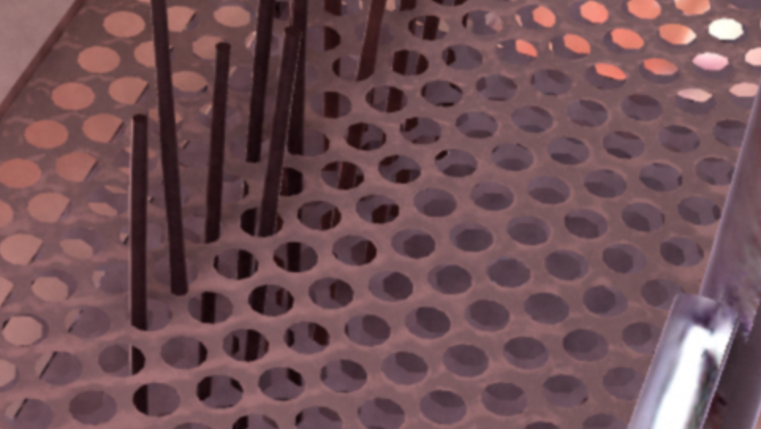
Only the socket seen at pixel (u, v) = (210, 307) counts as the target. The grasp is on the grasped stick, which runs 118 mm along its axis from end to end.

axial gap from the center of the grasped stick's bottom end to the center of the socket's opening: 0.0003 m
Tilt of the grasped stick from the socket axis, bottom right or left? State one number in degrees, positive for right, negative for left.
5
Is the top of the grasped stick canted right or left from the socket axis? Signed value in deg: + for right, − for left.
-5
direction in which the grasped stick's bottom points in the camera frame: [0.03, 0.79, 0.61]
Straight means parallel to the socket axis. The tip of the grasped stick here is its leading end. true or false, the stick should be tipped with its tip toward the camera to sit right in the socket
false
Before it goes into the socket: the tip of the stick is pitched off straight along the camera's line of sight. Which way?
Toward the lens
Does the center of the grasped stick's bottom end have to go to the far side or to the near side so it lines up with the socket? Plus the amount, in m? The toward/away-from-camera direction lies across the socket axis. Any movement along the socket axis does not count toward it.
0.0037 m to the near side
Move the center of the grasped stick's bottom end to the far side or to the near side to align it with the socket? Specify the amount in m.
0.0037 m to the near side
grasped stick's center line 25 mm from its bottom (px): (171, 174)
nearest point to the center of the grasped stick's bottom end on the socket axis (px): (210, 306)
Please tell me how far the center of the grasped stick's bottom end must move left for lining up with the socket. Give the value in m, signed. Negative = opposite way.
-0.0055
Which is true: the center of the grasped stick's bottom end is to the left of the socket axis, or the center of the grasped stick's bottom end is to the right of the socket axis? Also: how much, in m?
0.0055 m left
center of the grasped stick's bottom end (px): (179, 290)
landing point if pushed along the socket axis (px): (179, 291)
